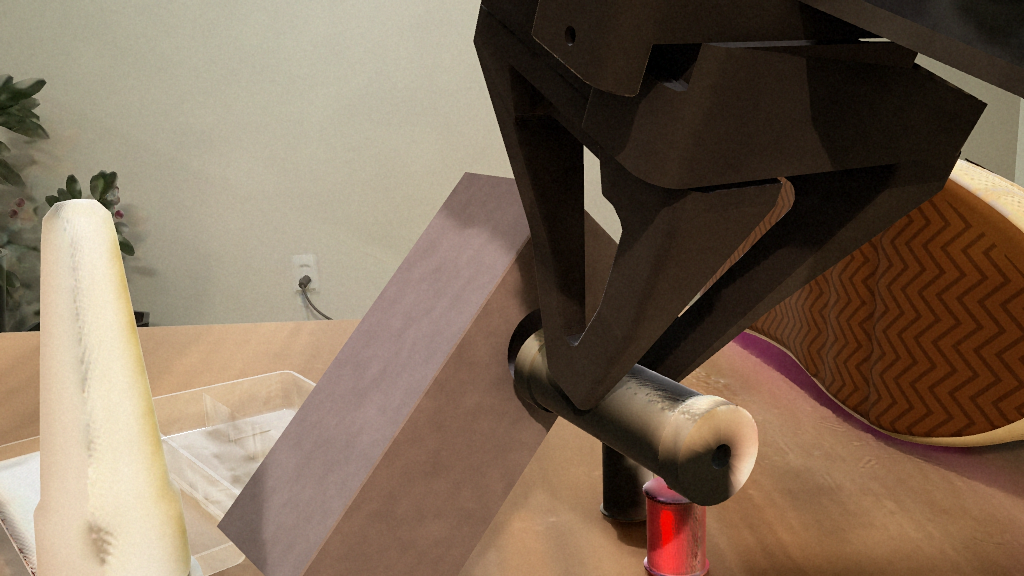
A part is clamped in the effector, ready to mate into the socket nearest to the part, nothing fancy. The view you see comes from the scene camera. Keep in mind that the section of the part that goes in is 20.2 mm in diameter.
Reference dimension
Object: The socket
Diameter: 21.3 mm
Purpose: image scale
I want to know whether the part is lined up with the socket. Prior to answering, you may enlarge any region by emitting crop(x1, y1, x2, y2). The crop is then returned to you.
crop(410, 166, 820, 576)
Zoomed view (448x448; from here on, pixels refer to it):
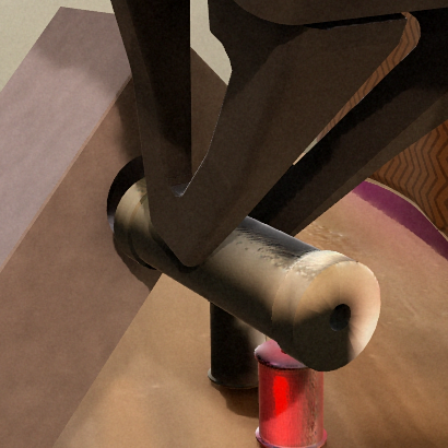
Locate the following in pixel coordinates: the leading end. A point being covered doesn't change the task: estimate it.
(151, 217)
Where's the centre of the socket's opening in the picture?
(145, 200)
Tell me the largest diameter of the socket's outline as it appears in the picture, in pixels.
94
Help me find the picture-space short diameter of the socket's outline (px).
73
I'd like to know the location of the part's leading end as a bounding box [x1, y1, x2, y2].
[111, 173, 189, 260]
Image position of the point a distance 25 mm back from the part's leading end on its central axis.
(216, 252)
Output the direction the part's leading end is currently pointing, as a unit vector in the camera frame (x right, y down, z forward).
[-0.50, -0.22, 0.83]
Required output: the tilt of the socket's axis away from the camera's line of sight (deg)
39
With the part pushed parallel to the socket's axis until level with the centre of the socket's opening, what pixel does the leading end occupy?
(136, 211)
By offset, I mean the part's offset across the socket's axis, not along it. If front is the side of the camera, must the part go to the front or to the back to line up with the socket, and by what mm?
To the back, 1.3 mm.
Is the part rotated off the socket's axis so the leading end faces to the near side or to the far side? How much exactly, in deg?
3° to the far side
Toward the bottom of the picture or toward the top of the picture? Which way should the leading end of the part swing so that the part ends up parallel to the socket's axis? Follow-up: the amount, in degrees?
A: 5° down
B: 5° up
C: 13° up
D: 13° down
A
